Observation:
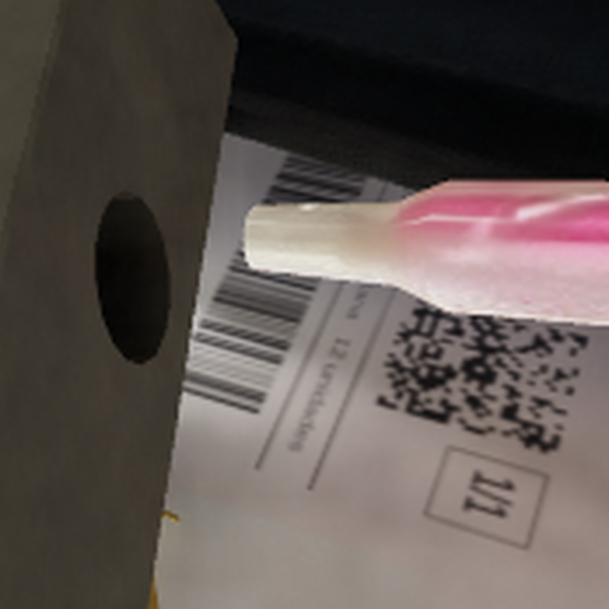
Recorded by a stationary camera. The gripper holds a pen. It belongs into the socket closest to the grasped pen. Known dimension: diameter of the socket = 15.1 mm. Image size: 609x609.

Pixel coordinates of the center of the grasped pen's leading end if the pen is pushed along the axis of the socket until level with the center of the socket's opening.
(116,249)
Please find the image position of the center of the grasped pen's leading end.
(256,237)
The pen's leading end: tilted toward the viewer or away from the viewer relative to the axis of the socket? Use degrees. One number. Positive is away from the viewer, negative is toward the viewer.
+2
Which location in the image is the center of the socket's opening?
(134,277)
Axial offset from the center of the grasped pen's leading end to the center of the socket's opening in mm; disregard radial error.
13 mm
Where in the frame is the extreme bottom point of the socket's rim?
(142,364)
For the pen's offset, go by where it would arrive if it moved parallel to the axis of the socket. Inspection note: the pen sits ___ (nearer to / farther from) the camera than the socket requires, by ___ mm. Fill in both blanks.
Nearer to, 3 mm
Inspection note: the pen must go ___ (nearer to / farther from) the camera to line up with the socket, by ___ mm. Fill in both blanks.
Farther from, 3 mm
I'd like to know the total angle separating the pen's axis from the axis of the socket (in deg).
7
